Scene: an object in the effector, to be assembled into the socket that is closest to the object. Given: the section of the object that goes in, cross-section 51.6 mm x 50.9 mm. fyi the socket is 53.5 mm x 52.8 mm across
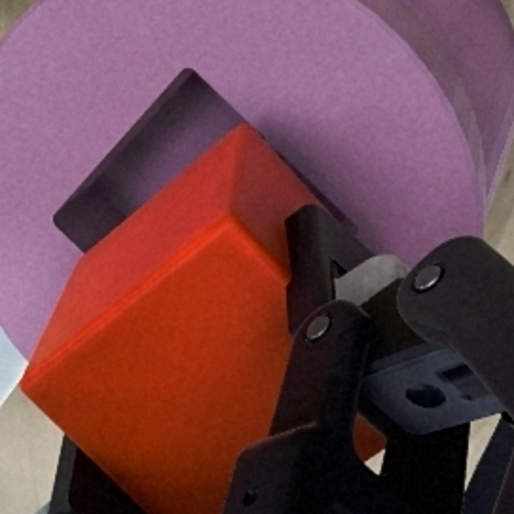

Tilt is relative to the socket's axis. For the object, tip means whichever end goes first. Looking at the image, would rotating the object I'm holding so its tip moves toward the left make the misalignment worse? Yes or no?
Yes
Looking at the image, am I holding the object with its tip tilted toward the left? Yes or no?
Yes
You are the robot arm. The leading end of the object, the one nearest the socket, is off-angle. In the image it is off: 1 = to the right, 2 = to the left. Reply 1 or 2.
2
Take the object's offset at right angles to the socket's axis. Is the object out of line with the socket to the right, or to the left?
right
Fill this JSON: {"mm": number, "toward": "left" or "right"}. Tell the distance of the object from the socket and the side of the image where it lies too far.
{"mm": 10.9, "toward": "right"}
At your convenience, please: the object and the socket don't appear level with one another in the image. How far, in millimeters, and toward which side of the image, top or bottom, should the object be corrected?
Toward the top, 7.3 mm
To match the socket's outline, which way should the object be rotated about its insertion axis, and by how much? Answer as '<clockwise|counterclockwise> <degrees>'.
counterclockwise 6.9
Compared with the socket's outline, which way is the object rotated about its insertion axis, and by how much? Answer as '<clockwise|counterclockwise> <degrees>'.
clockwise 6.9
